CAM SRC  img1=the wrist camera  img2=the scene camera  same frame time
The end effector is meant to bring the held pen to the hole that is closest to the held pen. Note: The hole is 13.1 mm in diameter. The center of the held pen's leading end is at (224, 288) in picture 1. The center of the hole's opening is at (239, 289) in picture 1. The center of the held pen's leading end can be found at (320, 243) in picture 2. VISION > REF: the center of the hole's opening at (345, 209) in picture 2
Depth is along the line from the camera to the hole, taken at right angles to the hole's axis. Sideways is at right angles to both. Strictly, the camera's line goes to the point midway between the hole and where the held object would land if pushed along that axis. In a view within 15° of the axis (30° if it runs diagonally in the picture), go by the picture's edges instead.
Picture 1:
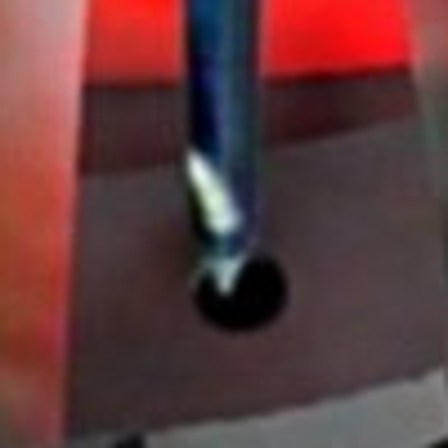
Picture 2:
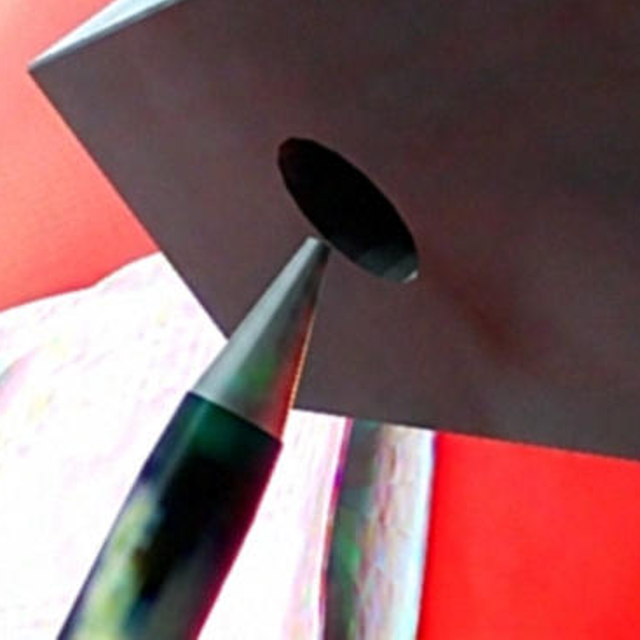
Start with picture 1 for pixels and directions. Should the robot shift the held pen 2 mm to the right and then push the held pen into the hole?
No. Swing the held pen's back end 25° toward the bottom of the picture, pivoting on its leading end. Then make that move, and push it straight in.
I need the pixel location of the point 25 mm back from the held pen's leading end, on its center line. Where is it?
(223, 192)
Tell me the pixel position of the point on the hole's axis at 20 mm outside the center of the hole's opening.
(240, 278)
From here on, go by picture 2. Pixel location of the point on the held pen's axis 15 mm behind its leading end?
(228, 429)
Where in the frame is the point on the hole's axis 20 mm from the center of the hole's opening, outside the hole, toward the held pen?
(143, 372)
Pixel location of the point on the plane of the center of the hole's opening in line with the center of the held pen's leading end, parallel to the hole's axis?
(360, 210)
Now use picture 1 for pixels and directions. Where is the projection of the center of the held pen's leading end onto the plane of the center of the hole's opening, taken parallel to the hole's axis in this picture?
(224, 290)
